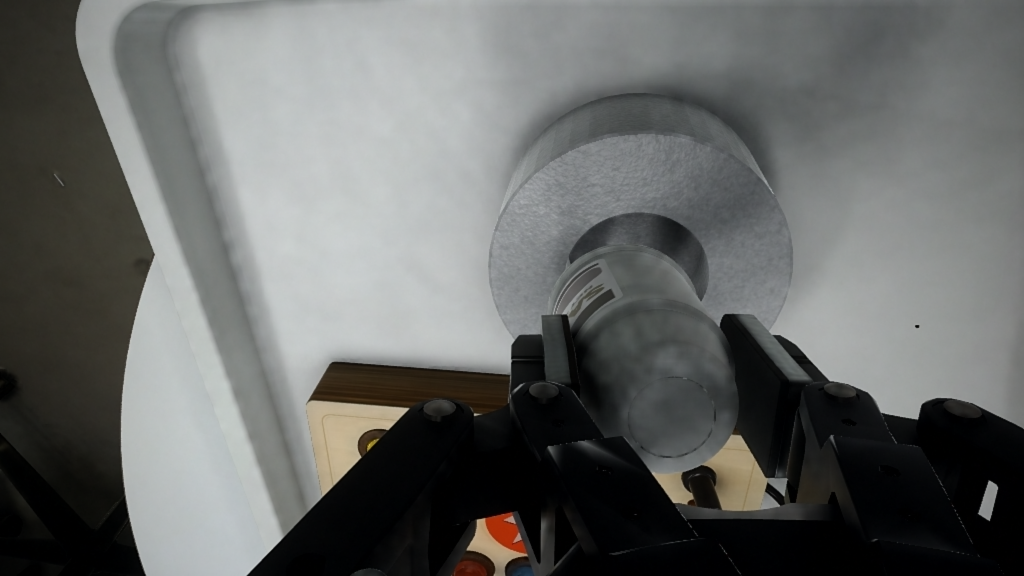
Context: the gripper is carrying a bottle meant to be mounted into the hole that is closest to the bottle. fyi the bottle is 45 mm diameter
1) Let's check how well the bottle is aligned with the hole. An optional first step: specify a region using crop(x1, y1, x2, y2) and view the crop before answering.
crop(470, 106, 940, 576)
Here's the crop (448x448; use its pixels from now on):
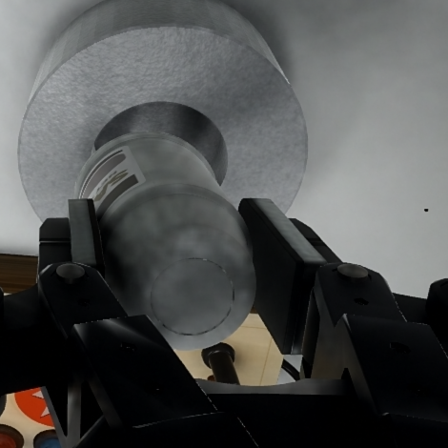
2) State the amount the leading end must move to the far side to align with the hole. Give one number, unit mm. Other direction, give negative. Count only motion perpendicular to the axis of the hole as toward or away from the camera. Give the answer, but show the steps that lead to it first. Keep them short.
Leading end at (144,202), hole at (158,163)
Gap along the axis ≈ 26.9 mm
Pushed straight in, it lands at (143,160)
Its miss has a component of 3.9 px to the near side
Scale that way ≈ 2.54 px/mm
Offset = 3.9 / 2.54 = 1.5 mm
So: 1.5
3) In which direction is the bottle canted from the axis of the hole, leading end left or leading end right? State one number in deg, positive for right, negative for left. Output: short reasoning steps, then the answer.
Leading end at (144,202)
50 mm back along its center line: (176,262)
If it were straight, that would be at (149,311)
The difference has a component of 30.1 px right
At about 4.23 px/mm, that's 30.1 / 4.23 = 7.1 mm
Its rear end leans asin(7.1 / 50) = 8° that way, so its leading end points left
So: -8
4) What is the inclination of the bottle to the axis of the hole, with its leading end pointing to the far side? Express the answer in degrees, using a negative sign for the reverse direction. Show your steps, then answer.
Leading end at (144,202)
50 mm back along its center line: (176,262)
If it were straight, that would be at (149,311)
The difference has a component of 42.4 px to the near side
At about 3.27 px/mm, that's 42.4 / 3.27 = 13.0 mm
Its rear end leans asin(13.0 / 50) = 15° that way, so its leading end points to the far side
So: 15
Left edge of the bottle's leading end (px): (72,208)
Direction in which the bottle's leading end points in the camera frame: [0.01, -0.24, 0.97]
